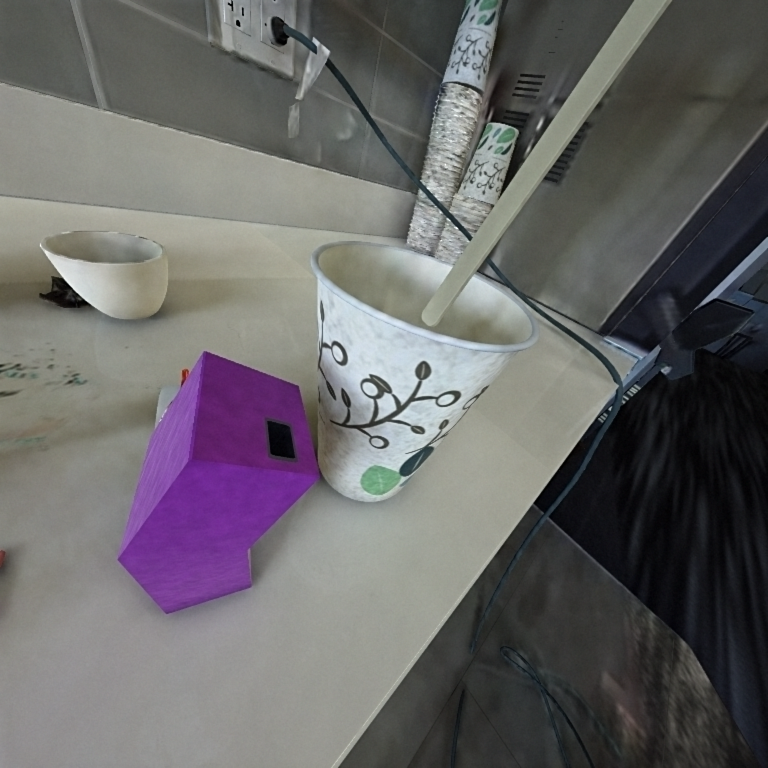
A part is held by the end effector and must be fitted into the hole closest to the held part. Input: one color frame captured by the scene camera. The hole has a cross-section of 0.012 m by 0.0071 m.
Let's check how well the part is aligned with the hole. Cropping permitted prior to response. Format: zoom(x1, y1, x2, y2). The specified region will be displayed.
zoom(150, 210, 540, 600)
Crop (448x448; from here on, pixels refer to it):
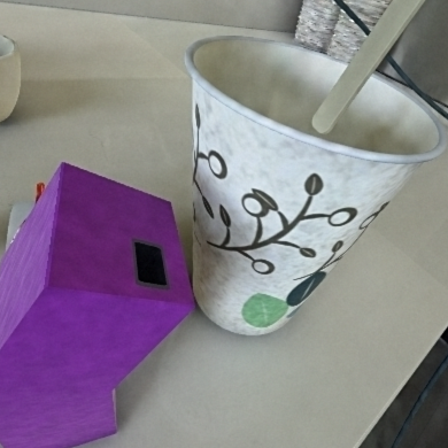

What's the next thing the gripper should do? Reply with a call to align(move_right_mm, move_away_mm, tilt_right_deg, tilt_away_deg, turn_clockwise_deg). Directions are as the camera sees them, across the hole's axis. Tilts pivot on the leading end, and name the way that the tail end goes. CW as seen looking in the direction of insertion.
align(-8.1, -5.6, 8, 6, 1)

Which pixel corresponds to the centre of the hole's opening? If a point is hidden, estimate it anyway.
(150, 263)

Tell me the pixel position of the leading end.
(317, 130)

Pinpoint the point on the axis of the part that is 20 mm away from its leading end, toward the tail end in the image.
(379, 40)

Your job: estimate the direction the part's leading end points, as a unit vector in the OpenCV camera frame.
[-0.52, 0.75, 0.41]

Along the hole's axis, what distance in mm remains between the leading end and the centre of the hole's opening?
48.9 mm

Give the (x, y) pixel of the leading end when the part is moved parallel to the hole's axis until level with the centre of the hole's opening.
(185, 273)
